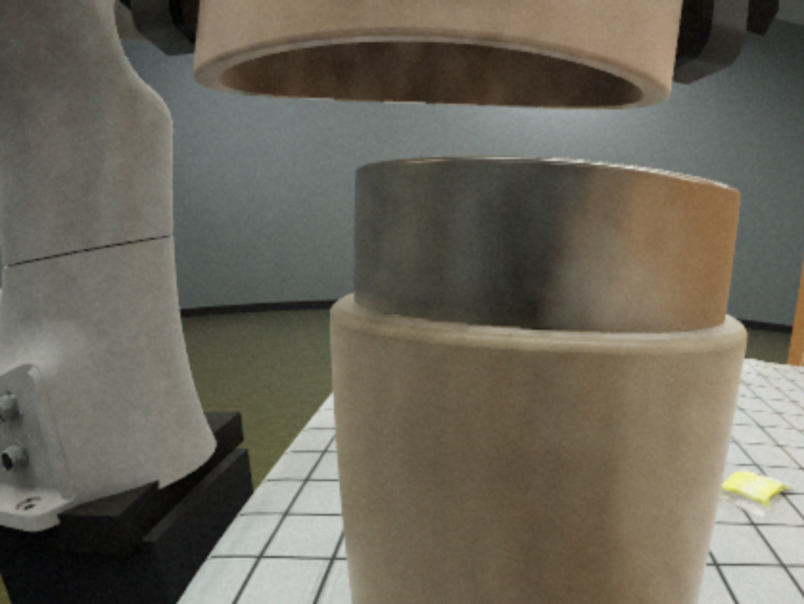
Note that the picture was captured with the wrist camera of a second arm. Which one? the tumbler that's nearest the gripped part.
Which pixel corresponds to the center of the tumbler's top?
(549, 172)
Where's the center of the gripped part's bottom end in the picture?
(431, 81)
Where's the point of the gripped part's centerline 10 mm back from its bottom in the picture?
(438, 14)
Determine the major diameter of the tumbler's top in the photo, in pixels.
388 px
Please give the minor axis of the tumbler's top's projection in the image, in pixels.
27 px
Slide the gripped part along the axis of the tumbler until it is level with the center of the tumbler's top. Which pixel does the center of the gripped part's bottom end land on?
(426, 165)
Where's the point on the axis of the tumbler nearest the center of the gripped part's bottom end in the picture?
(555, 94)
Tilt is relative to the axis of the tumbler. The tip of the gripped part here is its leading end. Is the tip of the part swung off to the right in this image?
No.
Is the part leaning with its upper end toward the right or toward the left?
Its upper end is leaning toward the right.
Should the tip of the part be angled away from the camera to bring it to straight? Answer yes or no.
no
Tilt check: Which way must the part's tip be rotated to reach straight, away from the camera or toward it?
The tip must be rotated 3° toward the camera.
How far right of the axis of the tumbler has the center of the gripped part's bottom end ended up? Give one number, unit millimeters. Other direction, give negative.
-17.5
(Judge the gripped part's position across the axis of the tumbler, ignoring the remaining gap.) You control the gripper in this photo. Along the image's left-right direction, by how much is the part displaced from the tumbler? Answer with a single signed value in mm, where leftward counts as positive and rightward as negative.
+17.5 mm
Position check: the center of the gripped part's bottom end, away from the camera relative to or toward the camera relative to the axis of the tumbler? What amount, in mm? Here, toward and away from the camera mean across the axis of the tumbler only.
Hard to tell from this view: somewhere between 9.0 mm toward and 3.0 mm away. I'd look again from closer, or from another side.
